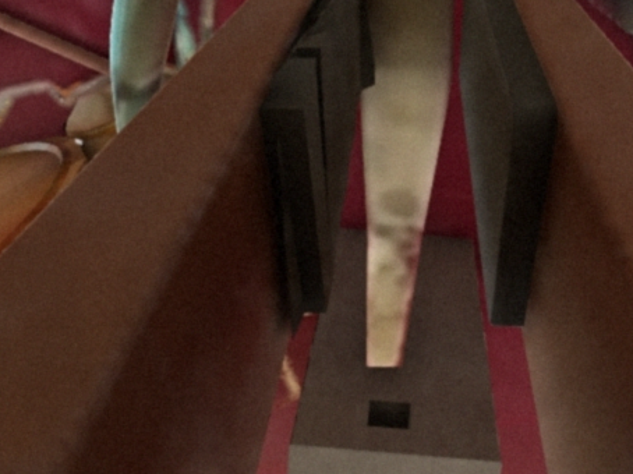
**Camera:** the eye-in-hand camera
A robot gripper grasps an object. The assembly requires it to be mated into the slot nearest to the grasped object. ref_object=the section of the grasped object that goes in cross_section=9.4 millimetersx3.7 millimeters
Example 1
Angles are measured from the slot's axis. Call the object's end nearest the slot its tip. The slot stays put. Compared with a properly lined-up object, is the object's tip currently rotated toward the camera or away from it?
The tip is rotated 8° away from the camera.
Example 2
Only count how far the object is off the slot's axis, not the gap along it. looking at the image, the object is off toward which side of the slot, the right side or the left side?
the left side
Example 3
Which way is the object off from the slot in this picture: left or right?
left
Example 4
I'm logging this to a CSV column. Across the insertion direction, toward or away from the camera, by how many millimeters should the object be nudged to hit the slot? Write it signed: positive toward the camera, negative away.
3
